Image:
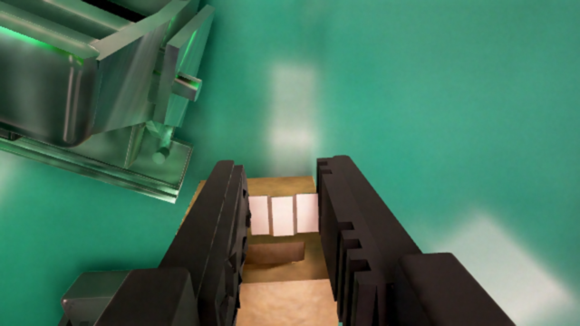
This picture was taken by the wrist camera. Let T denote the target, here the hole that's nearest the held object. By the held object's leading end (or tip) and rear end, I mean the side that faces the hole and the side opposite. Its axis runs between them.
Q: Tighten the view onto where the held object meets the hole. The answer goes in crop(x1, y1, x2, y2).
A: crop(150, 26, 450, 326)
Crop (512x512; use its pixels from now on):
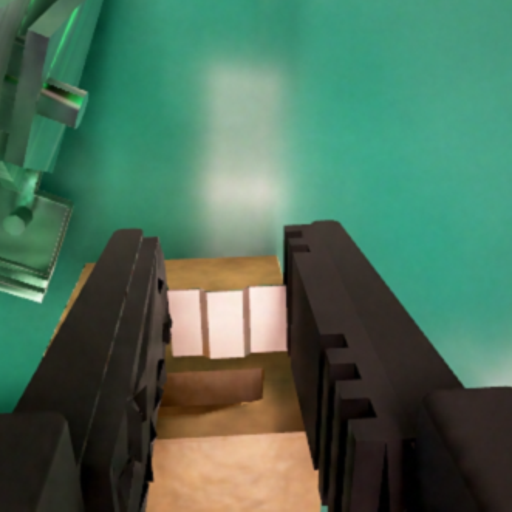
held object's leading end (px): (232, 351)
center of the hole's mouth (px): (183, 393)
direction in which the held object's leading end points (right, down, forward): [0.03, 0.92, 0.38]

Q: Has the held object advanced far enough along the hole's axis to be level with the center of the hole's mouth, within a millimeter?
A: no
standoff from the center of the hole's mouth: 4 mm
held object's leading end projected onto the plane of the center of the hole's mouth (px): (232, 375)
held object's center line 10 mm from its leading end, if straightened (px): (230, 288)

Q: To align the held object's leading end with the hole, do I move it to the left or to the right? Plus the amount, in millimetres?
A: 7 mm left

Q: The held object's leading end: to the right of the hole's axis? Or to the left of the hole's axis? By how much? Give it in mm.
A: 7 mm right

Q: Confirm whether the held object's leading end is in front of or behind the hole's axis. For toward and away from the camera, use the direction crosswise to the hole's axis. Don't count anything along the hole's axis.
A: behind
